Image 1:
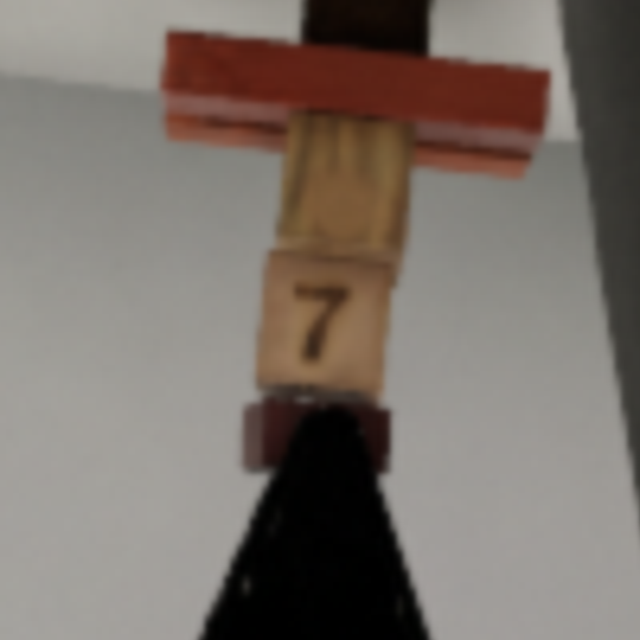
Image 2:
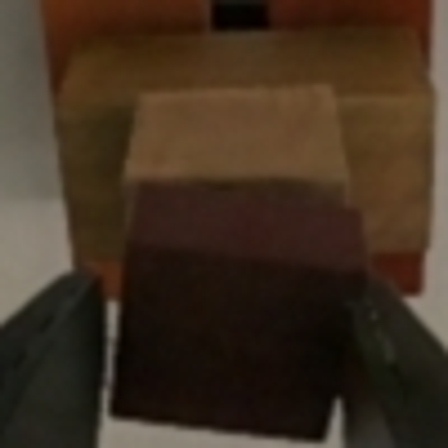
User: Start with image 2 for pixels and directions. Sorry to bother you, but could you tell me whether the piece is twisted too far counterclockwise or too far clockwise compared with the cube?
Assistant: Clockwise
